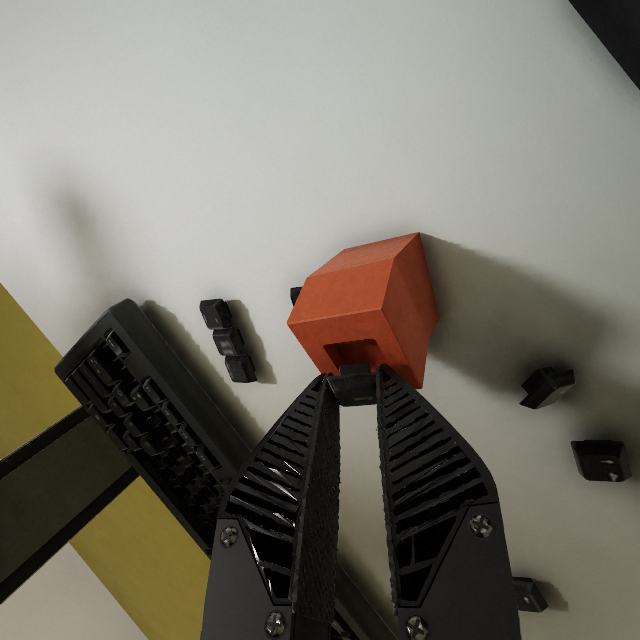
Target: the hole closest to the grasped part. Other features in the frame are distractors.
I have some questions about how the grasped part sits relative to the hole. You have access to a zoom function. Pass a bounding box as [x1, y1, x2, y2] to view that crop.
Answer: [270, 290, 420, 440]
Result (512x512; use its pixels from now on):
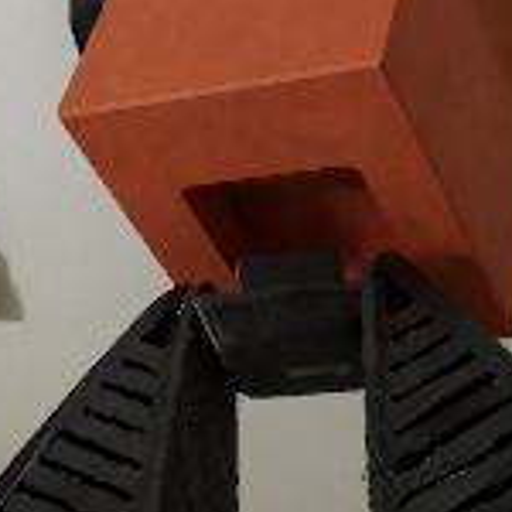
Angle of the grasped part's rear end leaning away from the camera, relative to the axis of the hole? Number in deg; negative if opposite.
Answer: 10
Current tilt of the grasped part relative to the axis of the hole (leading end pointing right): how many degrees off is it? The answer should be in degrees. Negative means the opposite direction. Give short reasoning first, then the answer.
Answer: Leading end at (294, 274)
10 mm back along its center line: (299, 368)
If it were straight, that would be at (272, 355)
The difference has a component of 29.5 px right
At about 10.4 px/mm, that's 29.5 / 10.4 = 2.8 mm
Its rear end leans asin(2.8 / 10) = 16° that way, so its leading end points left
Answer: -16
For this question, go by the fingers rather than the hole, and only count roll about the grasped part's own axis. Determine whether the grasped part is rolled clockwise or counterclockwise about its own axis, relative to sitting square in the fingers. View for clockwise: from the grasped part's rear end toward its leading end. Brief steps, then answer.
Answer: Across its leading end, its midline runs from (245, 279) to (343, 270)
Square in the fingers, that would run from (247, 282) to (342, 266)
So it's rolled about 9° clockwise
Answer: clockwise
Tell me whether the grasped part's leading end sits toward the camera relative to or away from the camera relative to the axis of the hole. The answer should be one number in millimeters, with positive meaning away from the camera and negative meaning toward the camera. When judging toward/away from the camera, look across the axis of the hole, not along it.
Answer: 0.5
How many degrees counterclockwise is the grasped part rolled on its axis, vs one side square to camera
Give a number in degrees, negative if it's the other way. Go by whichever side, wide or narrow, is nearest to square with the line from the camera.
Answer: 6
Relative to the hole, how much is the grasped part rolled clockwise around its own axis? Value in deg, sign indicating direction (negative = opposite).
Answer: 17
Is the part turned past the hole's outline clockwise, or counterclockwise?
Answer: clockwise
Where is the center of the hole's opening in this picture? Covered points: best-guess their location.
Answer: (302, 241)
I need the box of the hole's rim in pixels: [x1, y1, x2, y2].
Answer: [176, 164, 427, 309]
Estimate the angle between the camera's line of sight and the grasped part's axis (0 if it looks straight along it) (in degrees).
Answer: 65°
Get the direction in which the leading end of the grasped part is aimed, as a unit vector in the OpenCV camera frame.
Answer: [-0.01, -0.85, 0.53]
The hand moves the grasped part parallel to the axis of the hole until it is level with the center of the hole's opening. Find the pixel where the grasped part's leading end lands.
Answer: (302, 244)
